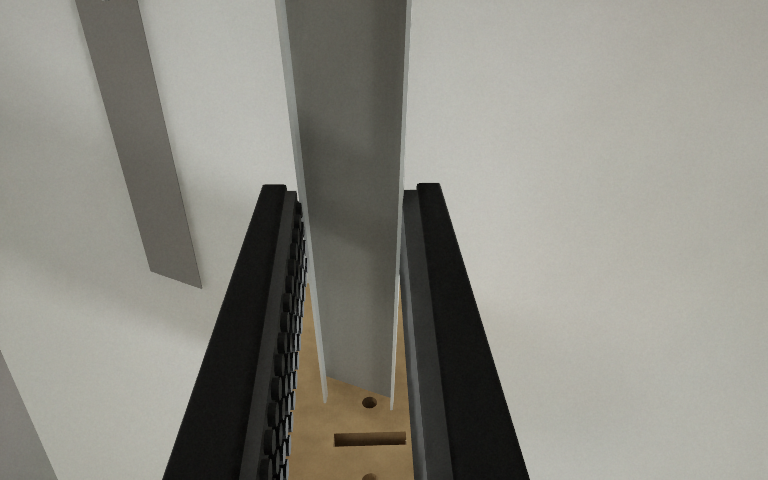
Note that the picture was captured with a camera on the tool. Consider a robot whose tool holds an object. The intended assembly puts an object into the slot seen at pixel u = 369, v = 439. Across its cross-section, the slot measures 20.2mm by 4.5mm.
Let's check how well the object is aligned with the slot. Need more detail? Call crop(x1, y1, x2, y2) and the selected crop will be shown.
crop(80, 70, 490, 480)
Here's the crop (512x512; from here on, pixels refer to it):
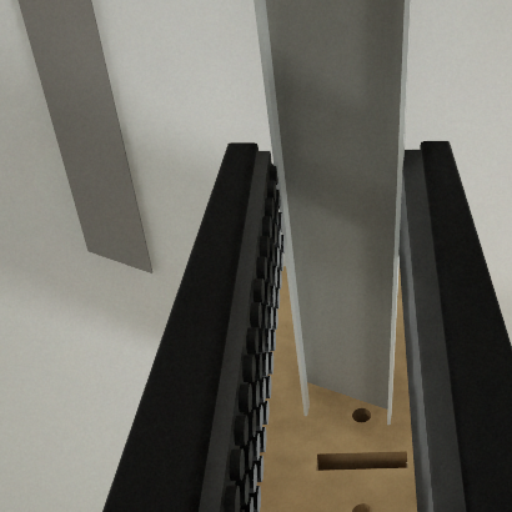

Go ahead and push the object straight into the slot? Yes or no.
No. Tilt the object's back end 14 deg further from the camera, pivoting on its leading end. Turn it 8 deg anticlockwise, as seen from its back end. Shift the object 3 mm to the right and 7 mm nearer to the camera. Then push it straight in.

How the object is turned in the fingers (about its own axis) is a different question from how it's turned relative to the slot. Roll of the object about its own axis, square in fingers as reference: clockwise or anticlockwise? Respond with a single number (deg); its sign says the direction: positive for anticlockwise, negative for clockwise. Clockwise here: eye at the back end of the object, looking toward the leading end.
-8
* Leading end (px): (348, 412)
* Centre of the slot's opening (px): (362, 460)
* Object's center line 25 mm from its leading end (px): (346, 351)
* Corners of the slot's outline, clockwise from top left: (317, 454), (406, 451), (407, 467), (316, 470)
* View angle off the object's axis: 29 deg
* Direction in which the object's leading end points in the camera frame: [-0.01, 0.69, 0.72]
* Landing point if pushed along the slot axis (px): (349, 436)
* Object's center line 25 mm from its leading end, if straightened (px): (344, 328)
